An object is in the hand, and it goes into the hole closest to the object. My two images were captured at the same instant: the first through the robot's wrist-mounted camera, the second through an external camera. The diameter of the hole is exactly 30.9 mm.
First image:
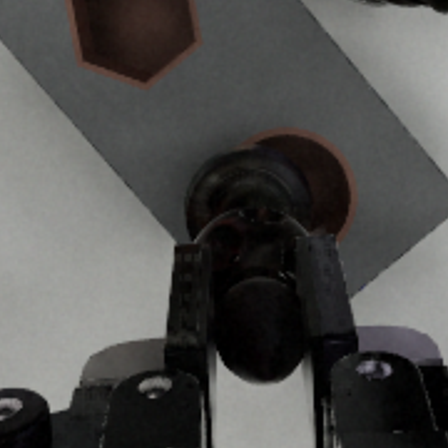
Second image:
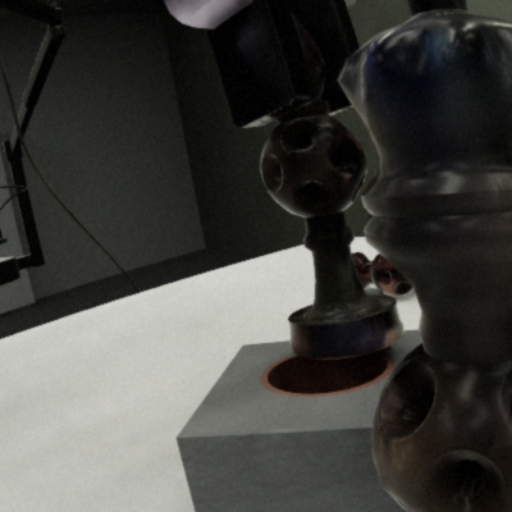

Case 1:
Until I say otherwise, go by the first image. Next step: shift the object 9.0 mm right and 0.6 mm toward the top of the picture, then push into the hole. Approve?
No. Tilt the object's rear end 3° toward the top of the picture, pivoting on its leading end. Then make that move, and slide it straight in.
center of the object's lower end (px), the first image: (248, 205)
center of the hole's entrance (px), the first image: (286, 198)
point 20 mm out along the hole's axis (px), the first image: (289, 219)
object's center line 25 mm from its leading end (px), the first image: (250, 240)
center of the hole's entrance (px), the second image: (327, 368)
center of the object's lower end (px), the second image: (347, 341)
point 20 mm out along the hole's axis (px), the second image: (316, 292)
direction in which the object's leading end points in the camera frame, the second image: [0.21, 0.93, 0.30]
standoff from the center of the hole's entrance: 4.4 mm
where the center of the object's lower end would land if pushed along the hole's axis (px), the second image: (349, 357)
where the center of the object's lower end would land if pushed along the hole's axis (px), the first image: (248, 201)
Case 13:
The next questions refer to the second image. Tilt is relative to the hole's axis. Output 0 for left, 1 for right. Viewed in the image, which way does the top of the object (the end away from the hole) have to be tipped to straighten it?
1
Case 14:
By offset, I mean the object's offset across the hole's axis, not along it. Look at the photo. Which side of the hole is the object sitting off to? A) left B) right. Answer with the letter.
B
